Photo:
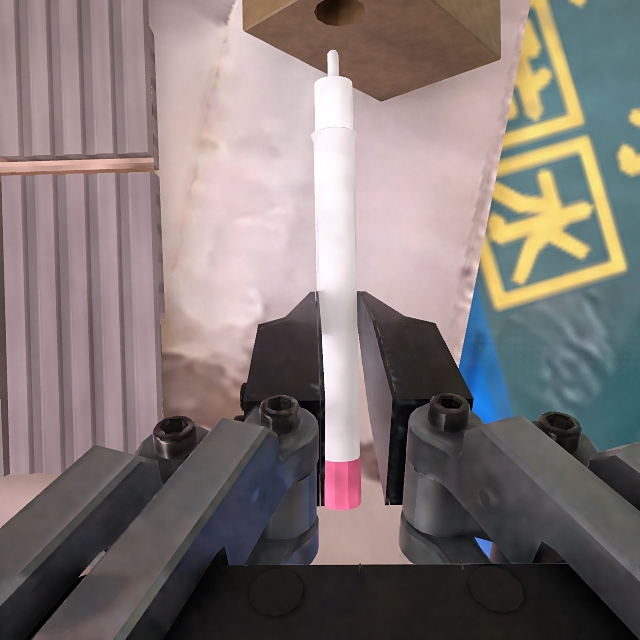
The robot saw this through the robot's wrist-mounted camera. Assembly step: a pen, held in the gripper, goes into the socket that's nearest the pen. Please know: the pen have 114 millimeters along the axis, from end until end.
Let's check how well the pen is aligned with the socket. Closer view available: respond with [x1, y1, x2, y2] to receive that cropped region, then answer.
[210, 0, 480, 270]
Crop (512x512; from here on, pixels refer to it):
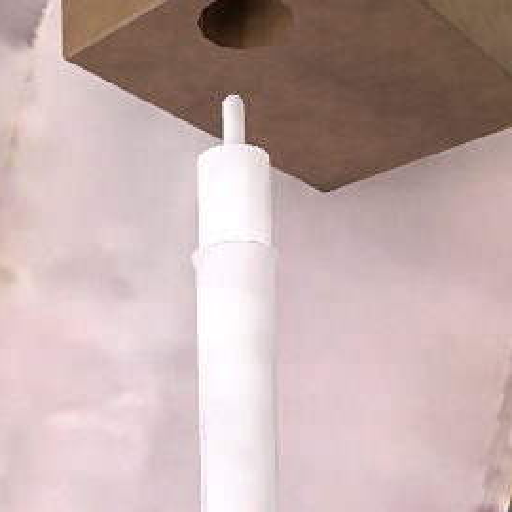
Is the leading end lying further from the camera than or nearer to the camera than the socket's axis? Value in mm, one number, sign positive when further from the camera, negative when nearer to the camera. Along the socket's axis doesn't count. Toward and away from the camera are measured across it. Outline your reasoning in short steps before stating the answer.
Leading end at (232, 95), socket at (246, 22)
Gap along the axis ≈ 7.7 mm
Pushed straight in, it lands at (232, 37)
Its miss has a component of 14.3 px further from the camera
Scale that way ≈ 4.44 px/mm
Offset = 14.3 / 4.44 = 3.2 mm
So: 3.2
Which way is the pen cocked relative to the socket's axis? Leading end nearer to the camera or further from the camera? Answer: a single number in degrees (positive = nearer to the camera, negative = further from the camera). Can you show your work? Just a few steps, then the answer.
If it were straight, the pen would be seen about 63° from end-on
It's seen about 64° from end-on
Its tail end leans 64 - 63 = 1° further from the camera, so its leading end points nearer to the camera
So: 1
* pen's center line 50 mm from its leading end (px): (239, 475)
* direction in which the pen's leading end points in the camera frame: [-0.02, -1.00, -0.02]
